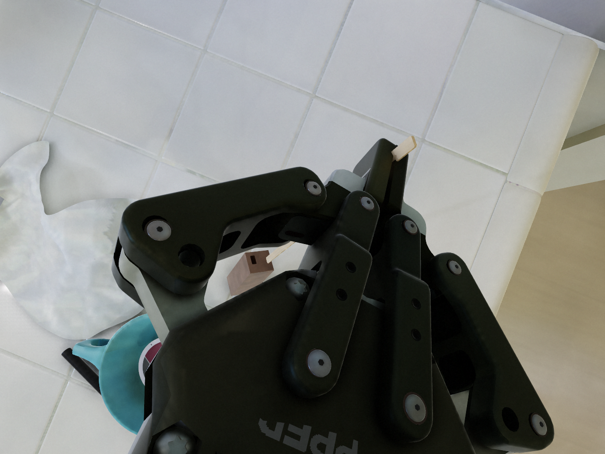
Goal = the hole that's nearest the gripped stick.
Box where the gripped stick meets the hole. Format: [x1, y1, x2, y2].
[210, 190, 310, 290]
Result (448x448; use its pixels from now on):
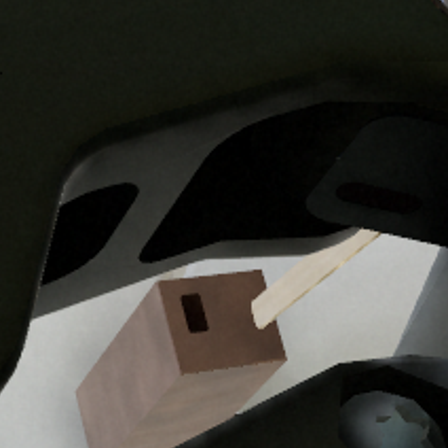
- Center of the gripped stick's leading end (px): [256, 315]
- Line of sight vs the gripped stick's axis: 21.9°
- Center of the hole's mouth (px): [194, 313]
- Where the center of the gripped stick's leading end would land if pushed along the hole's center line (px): [219, 357]
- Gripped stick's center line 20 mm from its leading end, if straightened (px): [300, 265]
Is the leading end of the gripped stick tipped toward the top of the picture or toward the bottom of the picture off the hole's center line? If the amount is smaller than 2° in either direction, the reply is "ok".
Up
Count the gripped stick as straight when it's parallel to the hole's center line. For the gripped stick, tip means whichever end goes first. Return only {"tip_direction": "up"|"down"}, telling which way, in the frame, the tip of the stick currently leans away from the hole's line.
{"tip_direction": "up"}
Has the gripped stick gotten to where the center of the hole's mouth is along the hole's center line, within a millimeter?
No
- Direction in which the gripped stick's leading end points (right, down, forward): [-0.37, 0.31, 0.88]
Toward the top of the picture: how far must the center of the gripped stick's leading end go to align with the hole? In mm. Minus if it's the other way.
+7.6
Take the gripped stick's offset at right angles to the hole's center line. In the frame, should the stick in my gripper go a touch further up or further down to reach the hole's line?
up
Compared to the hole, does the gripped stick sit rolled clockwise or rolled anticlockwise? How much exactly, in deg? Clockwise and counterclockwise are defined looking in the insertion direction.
1.6° anticlockwise
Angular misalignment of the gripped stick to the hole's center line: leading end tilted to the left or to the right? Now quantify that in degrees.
2.6° right
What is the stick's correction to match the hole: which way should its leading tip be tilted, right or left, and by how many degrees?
Left, 2.6 degrees
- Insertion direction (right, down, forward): [-0.42, 0.46, 0.78]
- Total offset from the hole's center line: 9.2 mm
